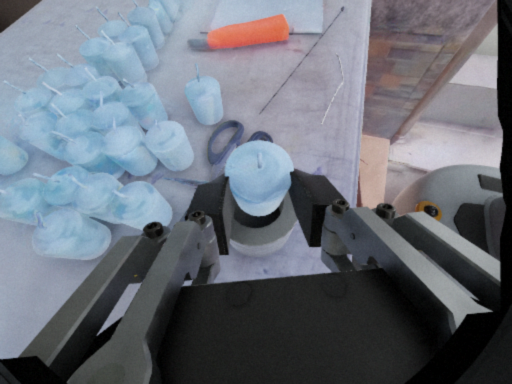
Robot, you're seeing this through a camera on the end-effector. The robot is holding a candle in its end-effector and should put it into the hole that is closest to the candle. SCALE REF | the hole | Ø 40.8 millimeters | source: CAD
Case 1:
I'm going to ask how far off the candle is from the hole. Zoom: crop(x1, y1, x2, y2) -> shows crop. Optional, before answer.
crop(180, 100, 340, 260)
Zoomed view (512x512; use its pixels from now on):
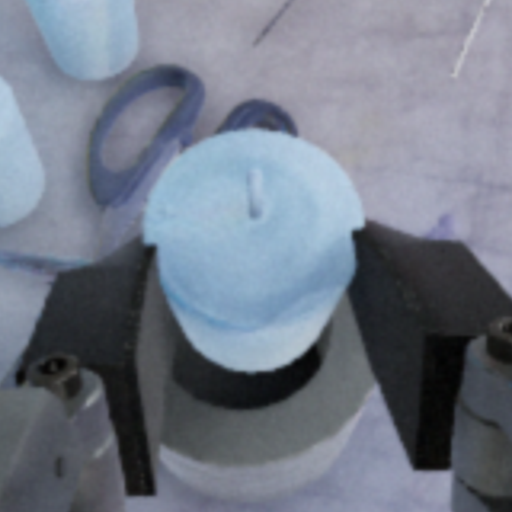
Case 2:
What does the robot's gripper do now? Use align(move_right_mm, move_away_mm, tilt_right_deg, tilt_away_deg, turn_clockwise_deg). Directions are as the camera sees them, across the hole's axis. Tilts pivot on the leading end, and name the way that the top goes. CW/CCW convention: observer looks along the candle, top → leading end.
align(-2.5, -3.3, -1, 4, 0)
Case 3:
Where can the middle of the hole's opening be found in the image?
(242, 322)
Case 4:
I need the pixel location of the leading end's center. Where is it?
(252, 302)
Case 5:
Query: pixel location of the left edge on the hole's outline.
(152, 328)
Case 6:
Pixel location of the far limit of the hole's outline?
(237, 243)
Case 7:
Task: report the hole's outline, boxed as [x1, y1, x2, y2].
[153, 243, 332, 410]
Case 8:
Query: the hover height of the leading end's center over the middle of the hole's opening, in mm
4
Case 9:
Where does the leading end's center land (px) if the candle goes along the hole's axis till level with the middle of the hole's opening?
(252, 308)
